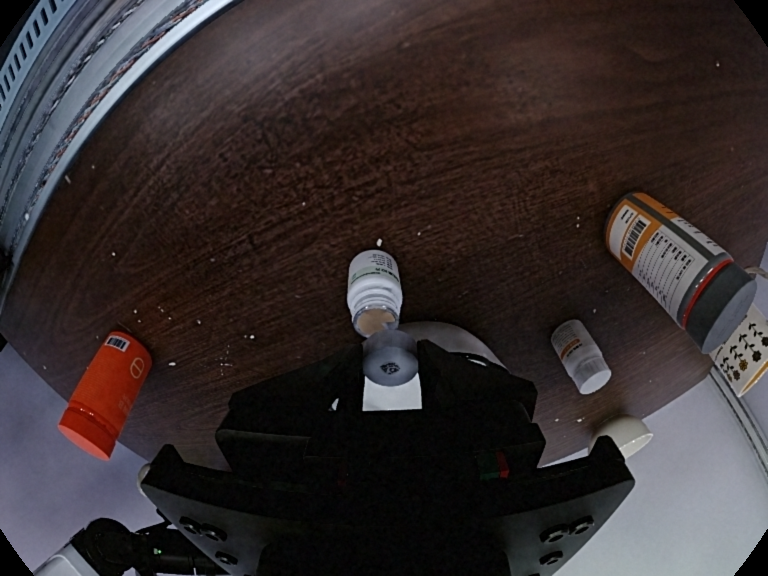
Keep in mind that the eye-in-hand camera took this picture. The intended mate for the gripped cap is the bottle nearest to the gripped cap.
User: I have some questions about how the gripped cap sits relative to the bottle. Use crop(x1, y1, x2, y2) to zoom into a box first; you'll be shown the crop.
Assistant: crop(340, 270, 450, 380)
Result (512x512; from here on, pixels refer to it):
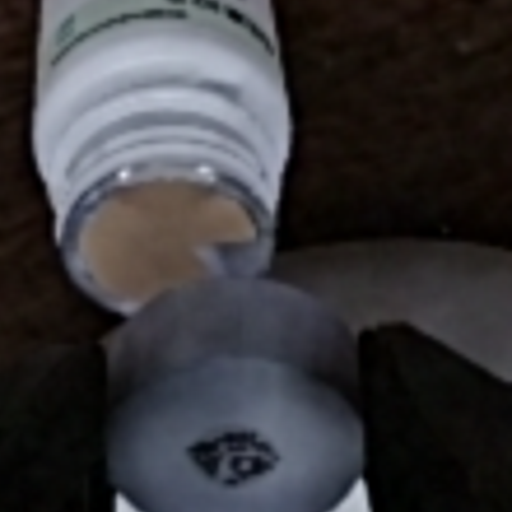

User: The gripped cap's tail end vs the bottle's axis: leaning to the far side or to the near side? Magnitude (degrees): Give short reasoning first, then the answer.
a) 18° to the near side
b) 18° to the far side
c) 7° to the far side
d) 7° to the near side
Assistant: Leading end at (235, 375)
10 mm back along its center line: (234, 444)
If it were straight, that would be at (242, 452)
The difference has a component of 7.8 px to the near side
At about 6.55 px/mm, that's 7.8 / 6.55 = 1.2 mm
Its tail end leans asin(1.2 / 10) = 7° that way, so its leading end points to the far side
=> d

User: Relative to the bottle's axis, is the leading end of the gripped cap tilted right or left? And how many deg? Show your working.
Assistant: Leading end at (235, 375)
10 mm back along its center line: (234, 444)
If it were straight, that would be at (242, 452)
The difference has a component of 7.4 px left
At about 10.52 px/mm, that's 7.4 / 10.52 = 0.7 mm
Its tail end leans asin(0.7 / 10) = 4° that way, so its leading end points right
=> 4° right

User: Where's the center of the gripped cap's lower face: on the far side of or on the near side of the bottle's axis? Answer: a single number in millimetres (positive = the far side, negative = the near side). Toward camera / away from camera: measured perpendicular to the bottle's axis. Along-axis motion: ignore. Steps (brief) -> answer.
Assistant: Leading end at (235, 375), bottle at (168, 248)
Gap along the axis ≈ 13.2 mm
Pushed straight on, it lands at (226, 283)
Its miss has a component of 39.4 px to the far side
Scale that way ≈ 6.84 px/mm
Offset = 39.4 / 6.84 = 5.8 mm
=> 5.8
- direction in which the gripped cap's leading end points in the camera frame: [0.02, -0.50, 0.87]
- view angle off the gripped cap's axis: 41°
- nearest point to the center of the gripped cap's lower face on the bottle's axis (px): (172, 340)
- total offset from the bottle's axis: 8.2 mm
